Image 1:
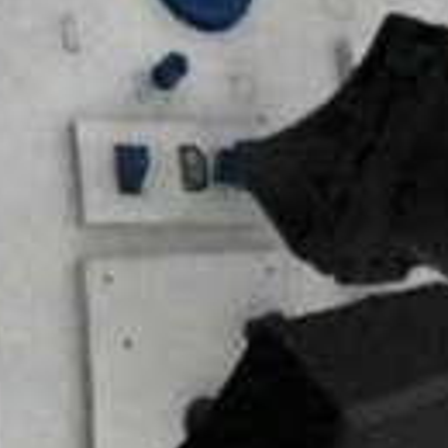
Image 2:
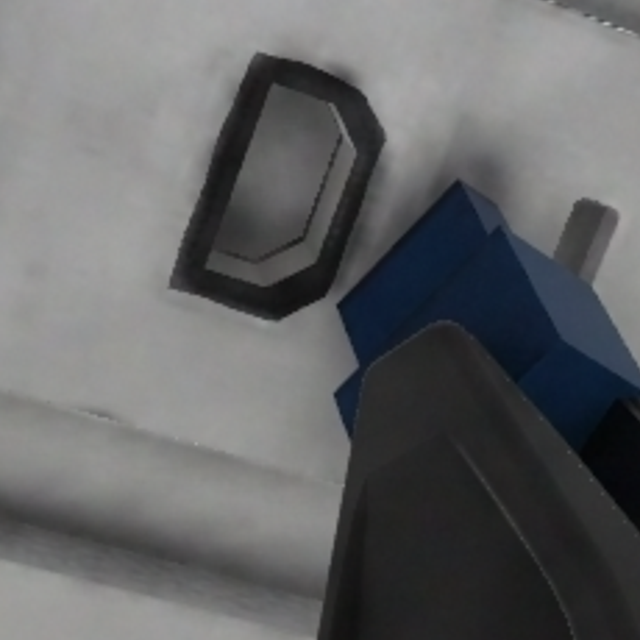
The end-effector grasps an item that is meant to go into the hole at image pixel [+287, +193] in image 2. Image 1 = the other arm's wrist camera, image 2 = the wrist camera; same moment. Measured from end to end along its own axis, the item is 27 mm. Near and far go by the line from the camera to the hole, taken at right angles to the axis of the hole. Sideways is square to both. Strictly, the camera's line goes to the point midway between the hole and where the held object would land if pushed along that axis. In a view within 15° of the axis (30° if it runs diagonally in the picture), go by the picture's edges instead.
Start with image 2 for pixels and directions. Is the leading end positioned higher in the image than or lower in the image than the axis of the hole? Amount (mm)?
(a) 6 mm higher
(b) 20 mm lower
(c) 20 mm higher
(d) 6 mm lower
d
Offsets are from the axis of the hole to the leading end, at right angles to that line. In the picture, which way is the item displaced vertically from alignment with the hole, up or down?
Down
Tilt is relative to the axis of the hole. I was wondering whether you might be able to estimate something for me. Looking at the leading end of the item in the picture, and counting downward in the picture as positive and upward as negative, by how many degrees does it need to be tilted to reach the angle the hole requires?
+21°
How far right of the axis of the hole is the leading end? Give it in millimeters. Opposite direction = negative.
12
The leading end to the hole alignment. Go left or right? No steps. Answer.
Left
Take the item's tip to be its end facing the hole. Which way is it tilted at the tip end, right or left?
left
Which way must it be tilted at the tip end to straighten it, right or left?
right
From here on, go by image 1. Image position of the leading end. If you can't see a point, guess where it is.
(221, 167)
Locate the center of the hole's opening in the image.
(194, 168)
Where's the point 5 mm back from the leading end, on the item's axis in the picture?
(228, 167)
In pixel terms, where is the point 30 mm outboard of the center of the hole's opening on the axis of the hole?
(226, 145)
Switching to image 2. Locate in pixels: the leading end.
(426, 261)
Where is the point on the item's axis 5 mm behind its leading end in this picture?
(441, 294)
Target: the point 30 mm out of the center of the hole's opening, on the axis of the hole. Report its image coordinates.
(338, 286)
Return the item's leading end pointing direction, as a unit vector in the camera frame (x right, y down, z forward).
[-0.28, -0.60, 0.75]
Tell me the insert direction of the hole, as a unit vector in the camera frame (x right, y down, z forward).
[-0.21, -0.29, 0.93]
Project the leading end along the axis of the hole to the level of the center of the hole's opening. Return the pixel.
(418, 250)
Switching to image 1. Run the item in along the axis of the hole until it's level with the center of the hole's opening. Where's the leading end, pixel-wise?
(217, 170)
